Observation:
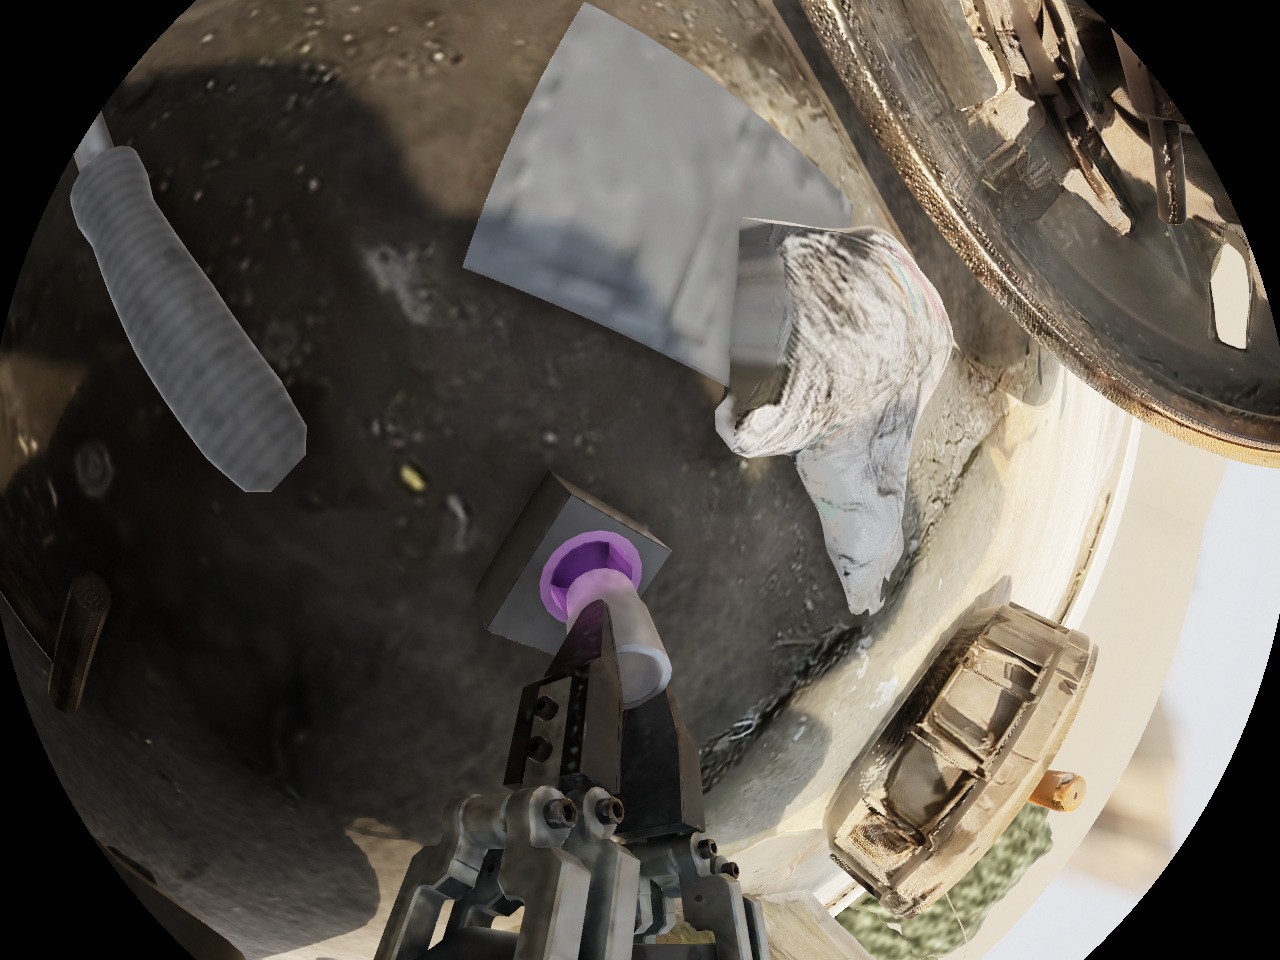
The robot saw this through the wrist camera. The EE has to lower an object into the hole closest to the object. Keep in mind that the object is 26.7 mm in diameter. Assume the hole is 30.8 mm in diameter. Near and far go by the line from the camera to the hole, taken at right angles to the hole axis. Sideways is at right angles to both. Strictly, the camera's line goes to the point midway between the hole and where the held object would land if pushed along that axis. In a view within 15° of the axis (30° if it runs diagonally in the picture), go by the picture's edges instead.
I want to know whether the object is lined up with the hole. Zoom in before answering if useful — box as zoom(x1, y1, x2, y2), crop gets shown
zoom(490, 490, 730, 730)
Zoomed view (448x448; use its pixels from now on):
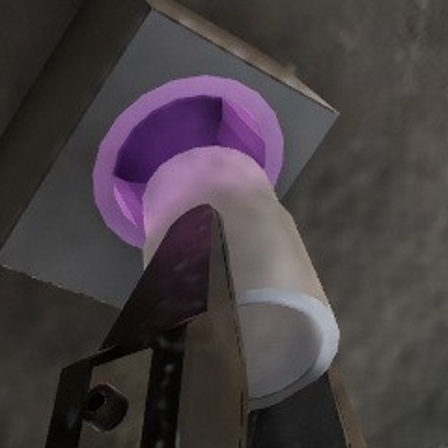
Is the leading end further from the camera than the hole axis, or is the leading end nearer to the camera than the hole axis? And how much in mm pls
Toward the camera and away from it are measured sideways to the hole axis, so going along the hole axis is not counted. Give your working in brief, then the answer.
Leading end at (206, 200), hole at (191, 169)
Gap along the axis ≈ 6.9 mm
Pushed straight in, it lands at (193, 182)
Its miss has a component of 11.9 px further from the camera
Scale that way ≈ 4.24 px/mm
Offset = 11.9 / 4.24 = 2.8 mm
Answer: 2.8 mm further
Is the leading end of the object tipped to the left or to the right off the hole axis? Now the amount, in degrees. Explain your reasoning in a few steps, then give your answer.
Leading end at (206, 200)
30 mm back along its center line: (238, 309)
If it were straight, that would be at (275, 292)
The difference has a component of 40.0 px to the left
At about 6.32 px/mm, that's 40.0 / 6.32 = 6.3 mm
Its rear end leans asin(6.3 / 30) = 12° that way, so its leading end points to the right
Answer: 12° right
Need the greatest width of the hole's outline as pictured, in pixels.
161
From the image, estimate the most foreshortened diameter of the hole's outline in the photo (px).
132
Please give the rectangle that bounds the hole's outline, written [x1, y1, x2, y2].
[113, 95, 265, 237]
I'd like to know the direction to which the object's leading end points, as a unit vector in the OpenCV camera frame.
[-0.24, -0.36, 0.90]
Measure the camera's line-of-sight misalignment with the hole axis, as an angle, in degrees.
35
